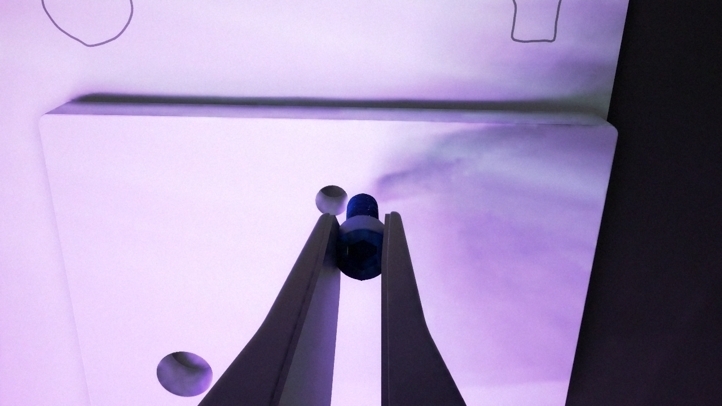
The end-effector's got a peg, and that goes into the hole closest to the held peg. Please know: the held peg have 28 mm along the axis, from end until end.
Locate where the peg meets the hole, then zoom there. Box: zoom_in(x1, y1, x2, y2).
zoom_in(290, 150, 420, 280)
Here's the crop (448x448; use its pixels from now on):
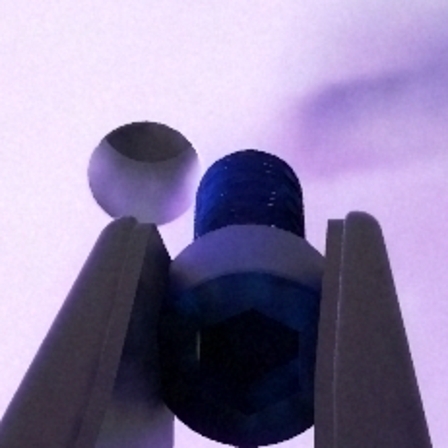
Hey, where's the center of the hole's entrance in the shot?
(145, 175)
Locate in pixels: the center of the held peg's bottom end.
(249, 196)
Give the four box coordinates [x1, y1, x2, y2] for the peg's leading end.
[195, 146, 303, 246]
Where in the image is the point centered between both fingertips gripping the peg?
(238, 238)
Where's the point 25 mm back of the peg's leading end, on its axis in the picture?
(249, 342)
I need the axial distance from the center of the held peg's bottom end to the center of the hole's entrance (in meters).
0.009 m
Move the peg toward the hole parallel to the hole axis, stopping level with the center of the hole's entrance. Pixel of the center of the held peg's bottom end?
(247, 150)
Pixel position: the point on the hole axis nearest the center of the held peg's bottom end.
(141, 222)
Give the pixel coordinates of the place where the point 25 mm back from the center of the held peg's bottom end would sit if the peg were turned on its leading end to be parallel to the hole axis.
(256, 350)
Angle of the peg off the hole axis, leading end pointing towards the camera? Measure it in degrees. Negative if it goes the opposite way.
-1
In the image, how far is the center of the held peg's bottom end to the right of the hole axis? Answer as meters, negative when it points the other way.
0.008
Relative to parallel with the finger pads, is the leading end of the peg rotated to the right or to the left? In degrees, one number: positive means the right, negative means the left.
-5
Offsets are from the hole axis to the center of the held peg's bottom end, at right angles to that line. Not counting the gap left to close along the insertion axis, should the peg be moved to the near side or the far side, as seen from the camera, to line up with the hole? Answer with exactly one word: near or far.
far
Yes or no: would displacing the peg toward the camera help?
No
